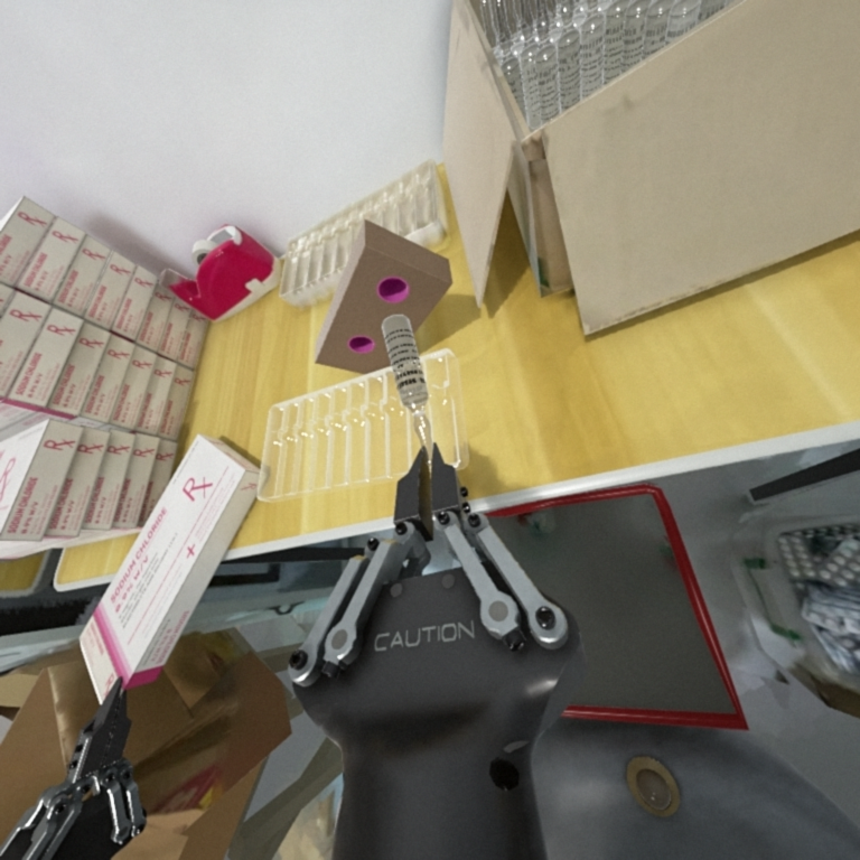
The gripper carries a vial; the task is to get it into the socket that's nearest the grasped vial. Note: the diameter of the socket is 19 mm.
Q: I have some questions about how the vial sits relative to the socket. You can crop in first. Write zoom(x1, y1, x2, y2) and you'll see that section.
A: zoom(310, 230, 480, 400)
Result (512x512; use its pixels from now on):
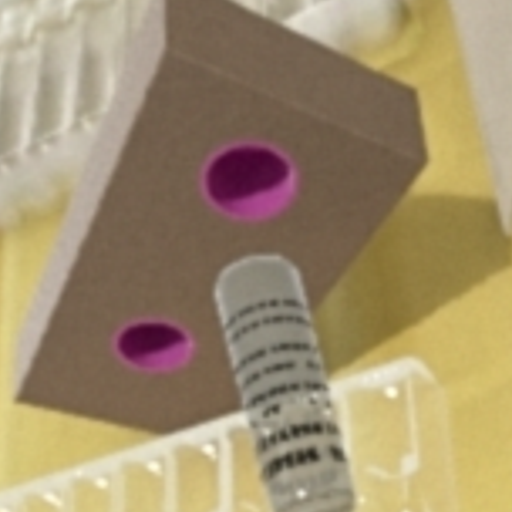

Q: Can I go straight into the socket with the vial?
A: No. Tilt the vial's tail end 9.9° left and 12.6° to the near side, pivoting on its leading end. Move the vial 2.8 mm to the near side. Then slide it straight in.

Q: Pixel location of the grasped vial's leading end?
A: [255, 277]

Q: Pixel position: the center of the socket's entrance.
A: [249, 182]

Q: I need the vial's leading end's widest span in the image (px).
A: 84 px

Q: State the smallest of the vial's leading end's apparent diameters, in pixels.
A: 44 px

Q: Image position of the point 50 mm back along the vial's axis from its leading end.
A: [313, 500]

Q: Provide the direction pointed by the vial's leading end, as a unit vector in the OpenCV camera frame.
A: [-0.25, -0.95, 0.17]

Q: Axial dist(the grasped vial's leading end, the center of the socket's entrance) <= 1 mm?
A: no

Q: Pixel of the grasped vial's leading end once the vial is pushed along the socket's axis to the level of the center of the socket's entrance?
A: [249, 192]

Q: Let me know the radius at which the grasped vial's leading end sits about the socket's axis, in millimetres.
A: 2.8 mm
